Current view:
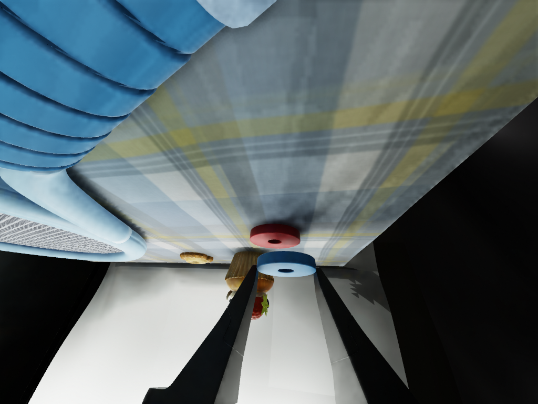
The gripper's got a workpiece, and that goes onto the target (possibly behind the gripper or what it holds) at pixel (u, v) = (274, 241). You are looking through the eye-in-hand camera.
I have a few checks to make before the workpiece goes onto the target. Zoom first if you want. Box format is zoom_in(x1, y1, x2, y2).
zoom_in(200, 180, 340, 320)
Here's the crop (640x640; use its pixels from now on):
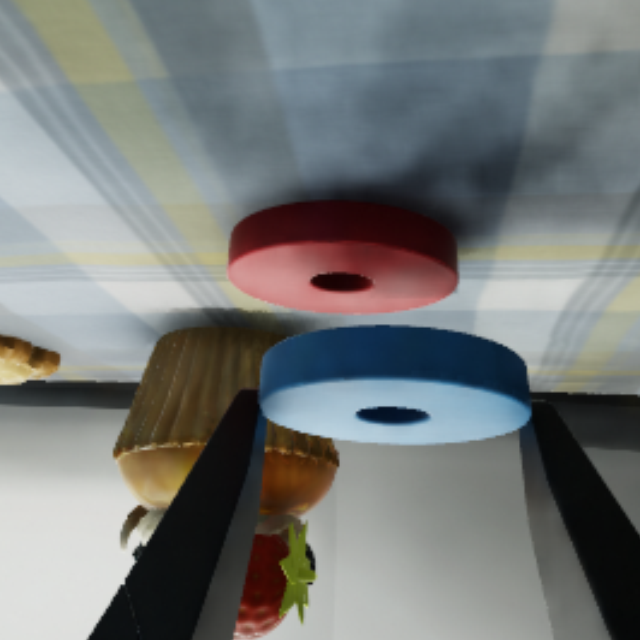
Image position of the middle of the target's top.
(341, 283)
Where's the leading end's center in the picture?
(392, 367)
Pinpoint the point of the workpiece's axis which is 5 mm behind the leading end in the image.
(392, 398)
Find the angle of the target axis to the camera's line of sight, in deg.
73°
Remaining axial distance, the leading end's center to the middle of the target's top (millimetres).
17 mm
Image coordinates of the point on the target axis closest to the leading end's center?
(338, 375)
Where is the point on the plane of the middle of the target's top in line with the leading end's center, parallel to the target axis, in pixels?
(391, 270)
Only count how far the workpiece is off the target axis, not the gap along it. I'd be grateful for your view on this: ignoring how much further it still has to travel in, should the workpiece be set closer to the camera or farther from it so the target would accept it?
farther
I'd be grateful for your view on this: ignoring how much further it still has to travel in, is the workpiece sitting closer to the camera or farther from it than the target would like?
closer
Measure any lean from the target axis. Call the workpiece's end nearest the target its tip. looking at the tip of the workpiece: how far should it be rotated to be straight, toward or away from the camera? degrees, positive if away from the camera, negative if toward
-4°
